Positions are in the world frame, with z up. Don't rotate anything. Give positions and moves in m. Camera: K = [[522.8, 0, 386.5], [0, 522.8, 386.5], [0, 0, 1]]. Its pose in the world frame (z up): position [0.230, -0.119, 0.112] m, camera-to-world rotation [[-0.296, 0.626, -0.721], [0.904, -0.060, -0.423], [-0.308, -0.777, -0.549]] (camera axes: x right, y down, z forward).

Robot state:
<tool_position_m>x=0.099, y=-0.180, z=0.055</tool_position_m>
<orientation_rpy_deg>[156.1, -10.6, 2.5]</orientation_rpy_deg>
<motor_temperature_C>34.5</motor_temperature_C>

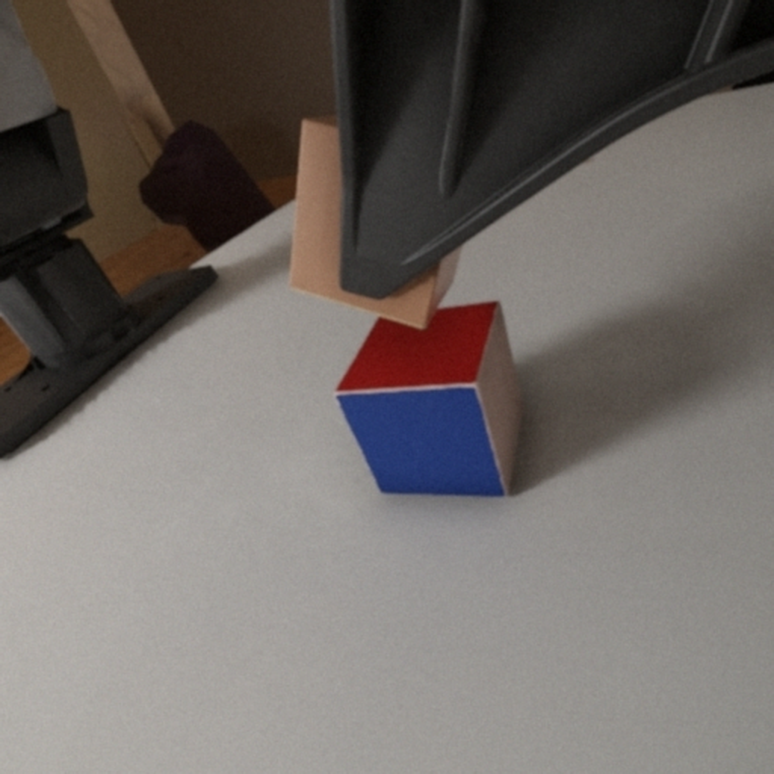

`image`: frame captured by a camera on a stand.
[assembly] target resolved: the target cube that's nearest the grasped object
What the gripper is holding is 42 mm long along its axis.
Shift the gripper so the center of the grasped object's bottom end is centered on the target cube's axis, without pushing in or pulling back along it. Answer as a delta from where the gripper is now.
x=0.012, y=0.012, z=0.000
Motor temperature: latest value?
34.5 C
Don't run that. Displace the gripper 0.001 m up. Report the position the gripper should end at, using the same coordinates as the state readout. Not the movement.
x=0.099, y=-0.180, z=0.056
